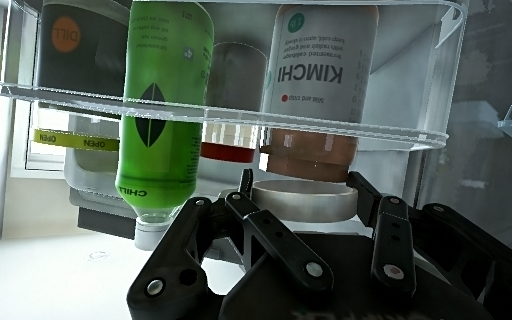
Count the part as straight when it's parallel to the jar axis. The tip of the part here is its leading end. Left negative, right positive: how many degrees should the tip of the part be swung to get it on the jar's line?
7°
